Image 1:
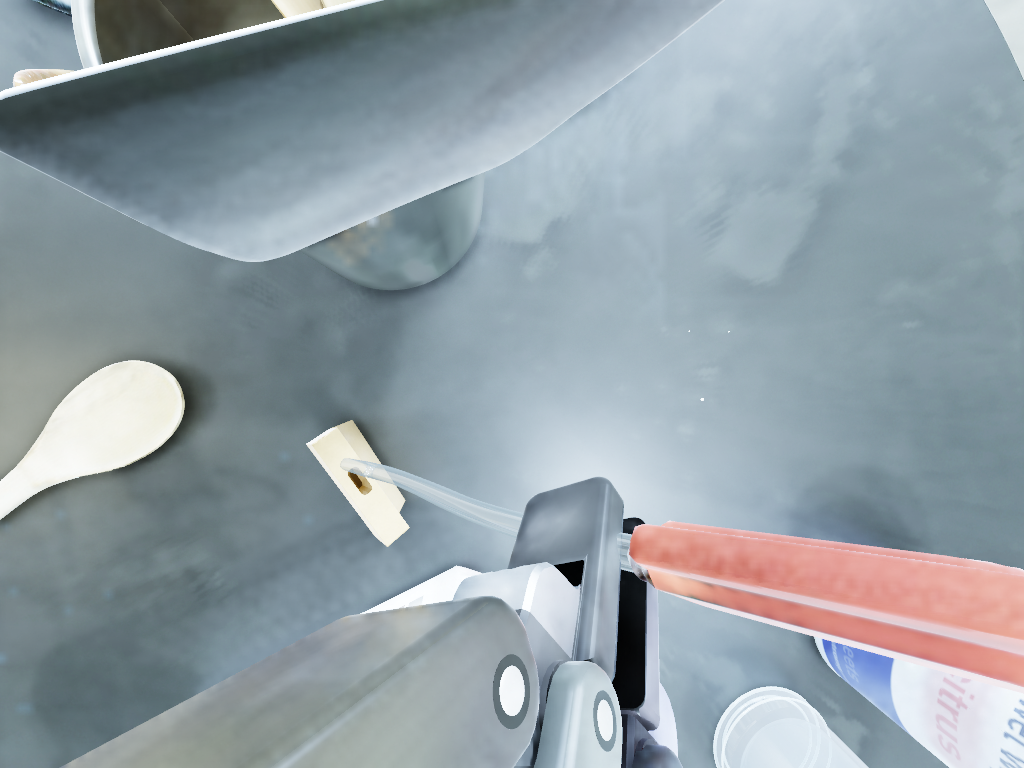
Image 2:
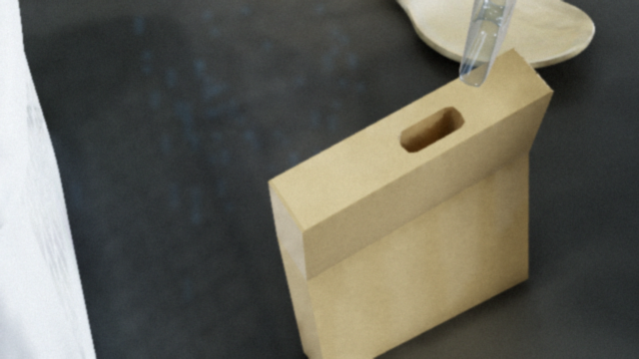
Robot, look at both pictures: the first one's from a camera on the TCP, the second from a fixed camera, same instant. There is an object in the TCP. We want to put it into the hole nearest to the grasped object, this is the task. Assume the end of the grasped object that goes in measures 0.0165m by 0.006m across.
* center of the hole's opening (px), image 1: (360, 480)
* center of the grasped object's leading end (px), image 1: (354, 467)
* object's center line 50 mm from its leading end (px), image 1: (394, 475)
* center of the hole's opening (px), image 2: (431, 129)
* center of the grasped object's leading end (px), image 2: (481, 58)
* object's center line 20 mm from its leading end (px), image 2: (493, 11)
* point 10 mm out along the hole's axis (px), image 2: (435, 107)
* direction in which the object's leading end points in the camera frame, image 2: [0.05, 0.33, 0.94]
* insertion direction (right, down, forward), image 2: [0.02, 0.46, 0.89]
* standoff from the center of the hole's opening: 20.2 mm
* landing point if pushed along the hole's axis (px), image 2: (468, 107)
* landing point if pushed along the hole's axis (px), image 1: (347, 465)
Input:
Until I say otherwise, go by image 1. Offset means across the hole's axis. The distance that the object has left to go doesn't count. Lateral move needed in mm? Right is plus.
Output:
7.0 mm
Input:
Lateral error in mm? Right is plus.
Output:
-7.0 mm
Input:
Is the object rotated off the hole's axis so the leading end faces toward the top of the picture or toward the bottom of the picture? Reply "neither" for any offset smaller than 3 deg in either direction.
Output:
neither
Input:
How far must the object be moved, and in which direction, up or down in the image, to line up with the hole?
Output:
8.8 mm down
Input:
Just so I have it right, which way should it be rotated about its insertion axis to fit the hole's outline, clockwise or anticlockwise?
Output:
Clockwise
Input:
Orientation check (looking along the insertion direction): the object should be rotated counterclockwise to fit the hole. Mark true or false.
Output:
False
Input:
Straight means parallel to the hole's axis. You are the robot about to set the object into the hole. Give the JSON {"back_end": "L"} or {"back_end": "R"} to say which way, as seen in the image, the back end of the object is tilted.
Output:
{"back_end": "R"}
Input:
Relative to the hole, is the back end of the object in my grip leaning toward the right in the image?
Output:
Yes
